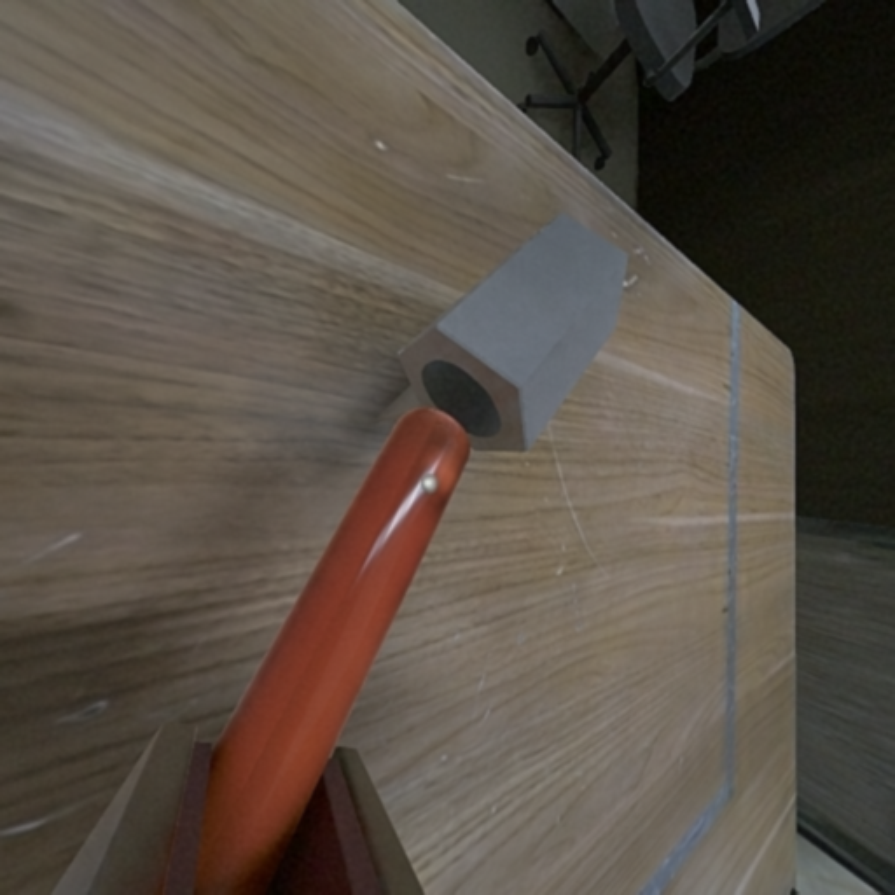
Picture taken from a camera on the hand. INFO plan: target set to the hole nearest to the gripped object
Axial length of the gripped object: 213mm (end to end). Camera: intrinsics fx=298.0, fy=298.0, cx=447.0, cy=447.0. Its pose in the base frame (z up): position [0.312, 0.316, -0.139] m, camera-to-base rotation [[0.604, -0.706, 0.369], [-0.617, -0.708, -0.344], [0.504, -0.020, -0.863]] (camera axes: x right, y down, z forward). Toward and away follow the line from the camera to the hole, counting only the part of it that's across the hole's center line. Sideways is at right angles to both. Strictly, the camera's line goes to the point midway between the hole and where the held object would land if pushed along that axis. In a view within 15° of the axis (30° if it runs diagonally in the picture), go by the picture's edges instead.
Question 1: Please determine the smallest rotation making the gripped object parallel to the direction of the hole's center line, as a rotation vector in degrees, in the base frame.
[0, -6, -12]

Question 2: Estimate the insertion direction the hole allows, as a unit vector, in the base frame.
[1.00, 0.00, 0.00]

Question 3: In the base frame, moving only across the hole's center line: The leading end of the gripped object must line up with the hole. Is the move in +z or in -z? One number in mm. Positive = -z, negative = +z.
2.4

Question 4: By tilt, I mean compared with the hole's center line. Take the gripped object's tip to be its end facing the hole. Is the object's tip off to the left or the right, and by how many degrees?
The left, 14°

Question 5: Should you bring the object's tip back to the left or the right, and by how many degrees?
The right, 14°

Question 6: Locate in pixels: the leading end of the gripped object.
(444, 418)

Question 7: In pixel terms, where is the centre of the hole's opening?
(459, 402)

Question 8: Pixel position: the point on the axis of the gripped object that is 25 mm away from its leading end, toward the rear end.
(381, 543)

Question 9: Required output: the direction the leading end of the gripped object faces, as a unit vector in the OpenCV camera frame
[0.40, -0.83, 0.38]

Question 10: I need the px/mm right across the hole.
4.9

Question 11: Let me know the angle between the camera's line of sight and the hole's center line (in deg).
60

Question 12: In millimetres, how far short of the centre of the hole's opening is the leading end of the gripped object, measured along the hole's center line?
6.2 mm

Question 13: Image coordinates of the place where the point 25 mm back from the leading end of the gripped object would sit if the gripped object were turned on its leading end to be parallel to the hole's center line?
(349, 522)

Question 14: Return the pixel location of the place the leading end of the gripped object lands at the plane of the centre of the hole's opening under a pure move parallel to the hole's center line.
(463, 397)
